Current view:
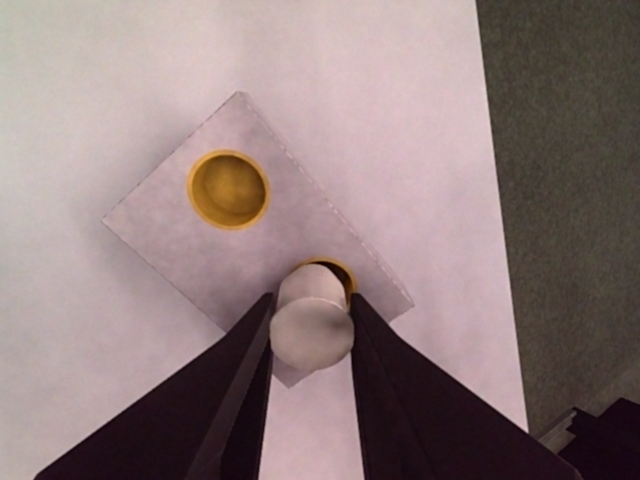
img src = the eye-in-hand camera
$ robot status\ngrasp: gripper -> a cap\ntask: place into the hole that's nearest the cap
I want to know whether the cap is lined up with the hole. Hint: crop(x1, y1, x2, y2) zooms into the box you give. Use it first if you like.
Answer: crop(240, 240, 370, 370)
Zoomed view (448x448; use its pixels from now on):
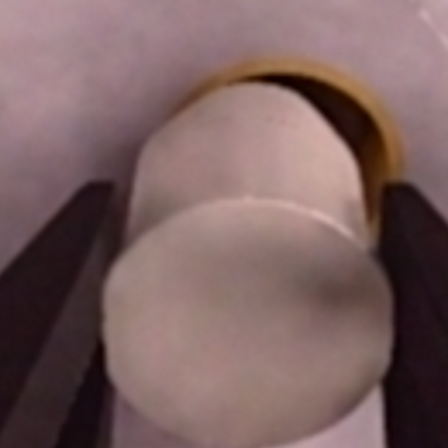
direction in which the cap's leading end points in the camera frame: [-0.02, -0.36, 0.93]
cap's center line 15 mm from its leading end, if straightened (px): [248, 263]
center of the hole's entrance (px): [279, 173]
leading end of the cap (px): [247, 184]
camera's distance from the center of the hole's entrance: 13.5 cm
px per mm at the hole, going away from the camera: 7.9
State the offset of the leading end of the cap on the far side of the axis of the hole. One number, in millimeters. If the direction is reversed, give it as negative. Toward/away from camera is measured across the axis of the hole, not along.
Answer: -0.1
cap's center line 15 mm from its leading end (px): [247, 261]
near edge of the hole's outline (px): [276, 72]
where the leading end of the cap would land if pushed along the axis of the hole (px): [247, 173]
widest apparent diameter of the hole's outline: 223 px
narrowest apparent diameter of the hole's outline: 194 px
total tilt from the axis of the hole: 1°
